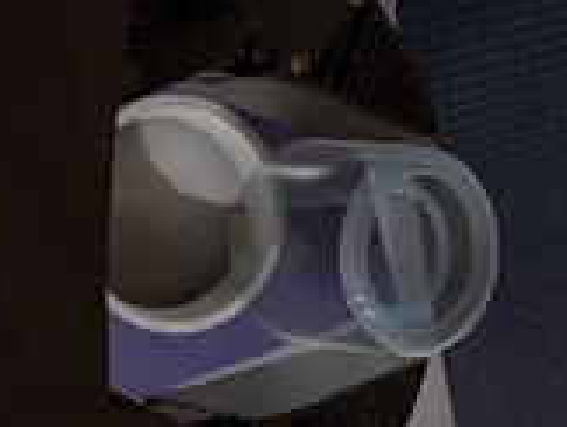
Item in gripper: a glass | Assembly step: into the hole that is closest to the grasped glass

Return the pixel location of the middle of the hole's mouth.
[178, 214]

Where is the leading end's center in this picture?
[315, 242]

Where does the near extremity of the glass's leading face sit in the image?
[228, 233]

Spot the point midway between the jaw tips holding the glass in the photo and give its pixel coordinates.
[390, 248]

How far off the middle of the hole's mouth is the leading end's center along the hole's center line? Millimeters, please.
Unclear when looking along the axis: probably 0 to 17 mm. A side view would help.

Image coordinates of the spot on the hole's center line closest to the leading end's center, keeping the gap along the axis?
[186, 215]

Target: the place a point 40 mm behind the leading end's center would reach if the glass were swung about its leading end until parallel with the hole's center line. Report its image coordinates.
[384, 250]

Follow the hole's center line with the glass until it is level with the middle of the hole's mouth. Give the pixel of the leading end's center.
[301, 240]

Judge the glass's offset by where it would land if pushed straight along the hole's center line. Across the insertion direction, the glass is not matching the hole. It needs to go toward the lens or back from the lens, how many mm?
Toward the lens, 33.6 mm.

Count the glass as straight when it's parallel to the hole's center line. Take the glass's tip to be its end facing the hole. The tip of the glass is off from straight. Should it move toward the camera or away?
away

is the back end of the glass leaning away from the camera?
yes

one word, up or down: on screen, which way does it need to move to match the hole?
up

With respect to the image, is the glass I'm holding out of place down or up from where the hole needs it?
down
